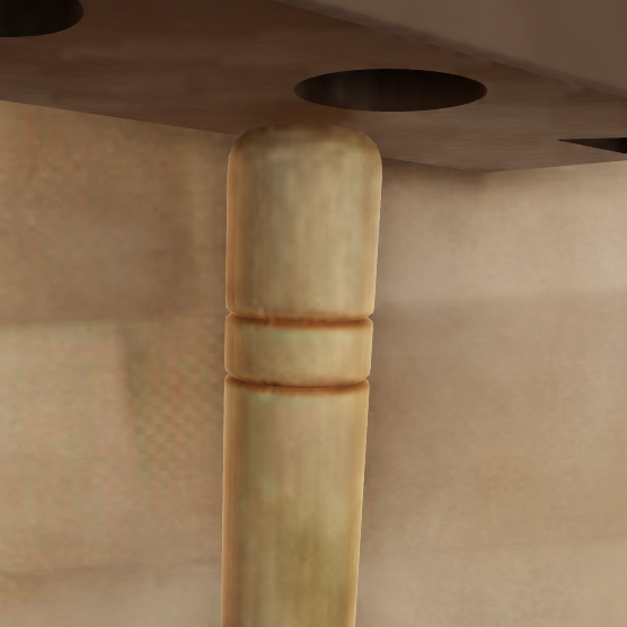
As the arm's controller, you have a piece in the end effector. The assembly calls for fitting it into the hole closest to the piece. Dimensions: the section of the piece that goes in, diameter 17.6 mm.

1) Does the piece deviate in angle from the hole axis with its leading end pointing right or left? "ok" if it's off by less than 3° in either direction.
ok
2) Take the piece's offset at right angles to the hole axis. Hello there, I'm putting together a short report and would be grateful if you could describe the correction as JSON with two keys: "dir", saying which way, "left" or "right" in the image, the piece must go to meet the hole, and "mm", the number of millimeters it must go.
{"dir": "right", "mm": 8.3}
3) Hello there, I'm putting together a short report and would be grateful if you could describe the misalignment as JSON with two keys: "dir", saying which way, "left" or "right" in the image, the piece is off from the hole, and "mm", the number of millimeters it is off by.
{"dir": "left", "mm": 8.3}
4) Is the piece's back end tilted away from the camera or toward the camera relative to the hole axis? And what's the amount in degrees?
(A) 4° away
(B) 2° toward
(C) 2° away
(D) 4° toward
C
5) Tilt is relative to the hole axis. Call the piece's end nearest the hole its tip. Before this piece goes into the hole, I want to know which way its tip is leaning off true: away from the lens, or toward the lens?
Toward the lens
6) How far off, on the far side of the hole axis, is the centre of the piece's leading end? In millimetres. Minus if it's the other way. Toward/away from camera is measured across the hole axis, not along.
+10.2
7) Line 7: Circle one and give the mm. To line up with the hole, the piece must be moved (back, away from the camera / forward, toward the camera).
Forward, toward the camera, 10.2 mm
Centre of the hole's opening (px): (388, 92)
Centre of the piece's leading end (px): (305, 128)
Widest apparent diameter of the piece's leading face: 139 px
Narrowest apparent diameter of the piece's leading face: 20 px
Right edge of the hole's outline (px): (486, 95)
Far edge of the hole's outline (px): (382, 111)
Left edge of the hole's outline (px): (292, 90)
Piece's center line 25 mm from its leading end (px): (298, 353)
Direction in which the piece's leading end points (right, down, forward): [0.02, -0.97, -0.23]
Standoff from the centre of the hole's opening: 1.8 mm
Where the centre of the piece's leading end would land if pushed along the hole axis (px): (306, 111)
